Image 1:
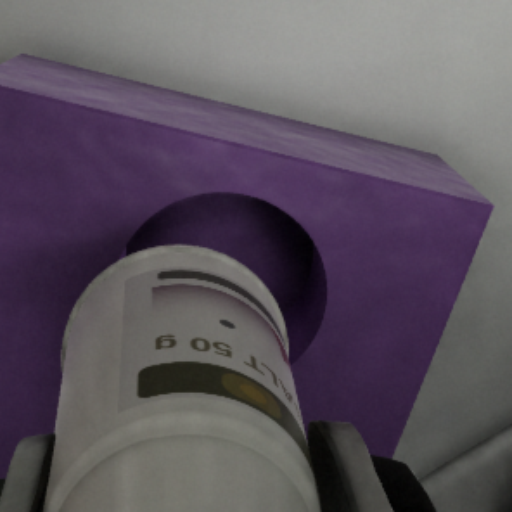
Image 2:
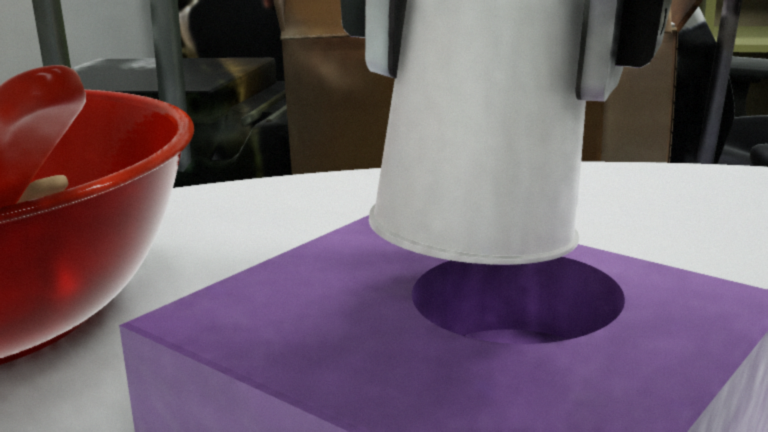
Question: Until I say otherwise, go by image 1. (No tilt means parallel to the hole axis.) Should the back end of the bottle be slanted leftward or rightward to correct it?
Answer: It should be slanted leftward.
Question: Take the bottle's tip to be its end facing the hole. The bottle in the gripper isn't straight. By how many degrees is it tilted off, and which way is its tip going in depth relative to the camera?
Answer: 5°, tip away from the camera
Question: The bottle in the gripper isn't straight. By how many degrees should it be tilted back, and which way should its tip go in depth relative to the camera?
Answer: 5°, tip toward the camera
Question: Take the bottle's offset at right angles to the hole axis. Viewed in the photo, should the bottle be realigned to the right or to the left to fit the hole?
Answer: Right
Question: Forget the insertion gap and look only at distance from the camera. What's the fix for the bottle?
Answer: Move it toward the camera.
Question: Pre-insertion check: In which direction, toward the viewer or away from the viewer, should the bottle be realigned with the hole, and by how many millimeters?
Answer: Toward the viewer, 5.3 mm
